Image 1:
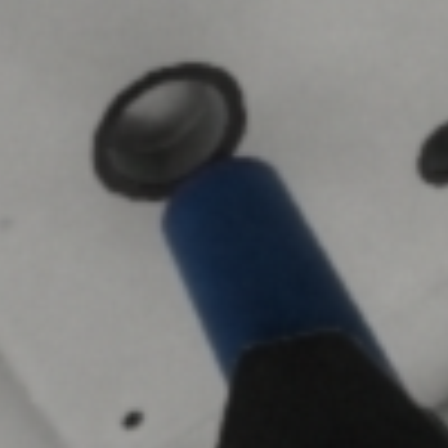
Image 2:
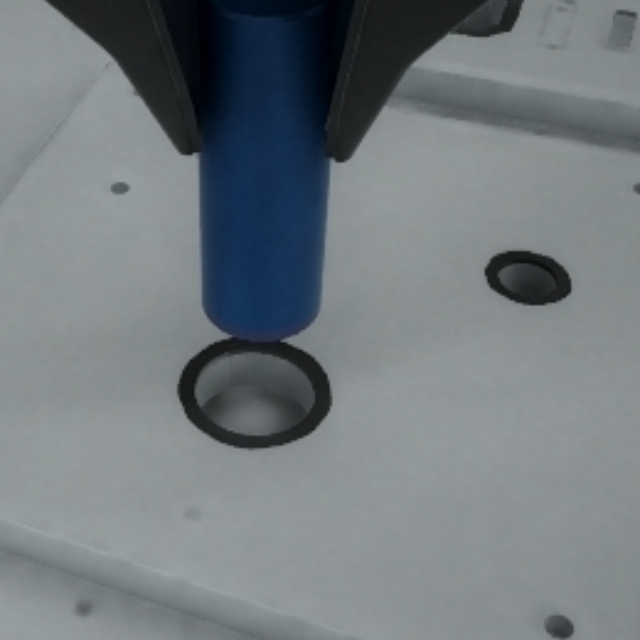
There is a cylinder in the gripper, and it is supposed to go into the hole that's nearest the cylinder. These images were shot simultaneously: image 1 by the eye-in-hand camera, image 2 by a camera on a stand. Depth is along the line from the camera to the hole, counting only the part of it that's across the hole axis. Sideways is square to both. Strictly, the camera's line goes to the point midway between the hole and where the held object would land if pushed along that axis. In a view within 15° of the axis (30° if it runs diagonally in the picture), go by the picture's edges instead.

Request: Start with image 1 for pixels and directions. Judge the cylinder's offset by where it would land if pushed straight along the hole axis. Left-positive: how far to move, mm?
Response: 1 mm
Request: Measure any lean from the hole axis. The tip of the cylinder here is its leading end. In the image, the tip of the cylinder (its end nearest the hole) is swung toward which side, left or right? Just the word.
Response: right
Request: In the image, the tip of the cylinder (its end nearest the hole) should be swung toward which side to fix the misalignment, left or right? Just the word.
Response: left
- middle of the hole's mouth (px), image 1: [171, 134]
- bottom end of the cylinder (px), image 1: [223, 207]
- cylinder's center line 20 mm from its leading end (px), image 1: [283, 325]
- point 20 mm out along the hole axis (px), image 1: [226, 228]
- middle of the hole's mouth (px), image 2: [254, 390]
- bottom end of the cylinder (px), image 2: [261, 301]
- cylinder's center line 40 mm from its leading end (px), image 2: [266, 54]
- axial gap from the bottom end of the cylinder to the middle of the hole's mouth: 17 mm
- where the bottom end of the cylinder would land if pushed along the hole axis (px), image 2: [257, 386]
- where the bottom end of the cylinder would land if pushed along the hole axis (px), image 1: [177, 131]
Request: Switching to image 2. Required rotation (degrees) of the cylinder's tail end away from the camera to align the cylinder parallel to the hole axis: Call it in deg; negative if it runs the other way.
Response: 3
